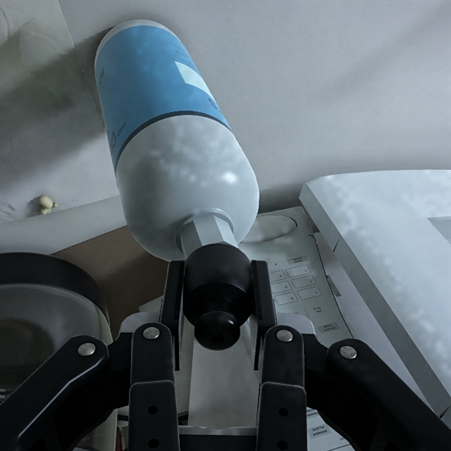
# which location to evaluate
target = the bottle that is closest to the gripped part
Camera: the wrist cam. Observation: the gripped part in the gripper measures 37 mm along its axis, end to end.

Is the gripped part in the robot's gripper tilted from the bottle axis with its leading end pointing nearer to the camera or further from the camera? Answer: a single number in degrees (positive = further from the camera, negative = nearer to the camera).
14
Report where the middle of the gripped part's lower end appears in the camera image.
(217, 270)
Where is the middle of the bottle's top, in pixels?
(214, 261)
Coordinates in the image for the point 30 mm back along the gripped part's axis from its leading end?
(217, 323)
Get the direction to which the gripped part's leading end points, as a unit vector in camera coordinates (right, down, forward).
[-0.01, -0.54, 0.84]
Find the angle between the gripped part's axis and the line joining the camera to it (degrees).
38°
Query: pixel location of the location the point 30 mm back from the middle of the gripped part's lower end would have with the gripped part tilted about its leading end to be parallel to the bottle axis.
(240, 330)
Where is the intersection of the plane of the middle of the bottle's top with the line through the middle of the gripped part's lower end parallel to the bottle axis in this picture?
(214, 261)
